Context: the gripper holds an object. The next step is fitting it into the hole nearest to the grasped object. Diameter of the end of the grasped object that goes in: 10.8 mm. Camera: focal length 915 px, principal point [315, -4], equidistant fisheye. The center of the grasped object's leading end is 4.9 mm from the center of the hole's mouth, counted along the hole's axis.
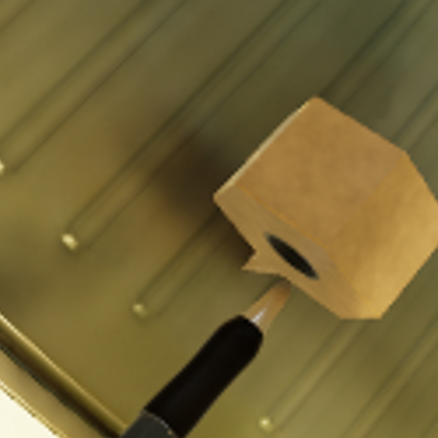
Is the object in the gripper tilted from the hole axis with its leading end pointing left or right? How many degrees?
0 degrees
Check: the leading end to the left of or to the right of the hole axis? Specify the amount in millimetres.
3.7 mm right
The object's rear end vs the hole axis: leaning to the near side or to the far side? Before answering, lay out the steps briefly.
If it were straight, the object would be seen about 78° from end-on
It's seen about 59° from end-on
Its rear end leans 78 - 59 = 19° to the near side, so its leading end points to the far side
Final answer: near side
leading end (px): [288, 283]
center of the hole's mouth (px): [291, 256]
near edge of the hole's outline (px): [295, 251]
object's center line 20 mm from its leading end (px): [238, 341]
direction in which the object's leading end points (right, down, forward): [0.54, -0.45, 0.71]
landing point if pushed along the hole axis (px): [301, 268]
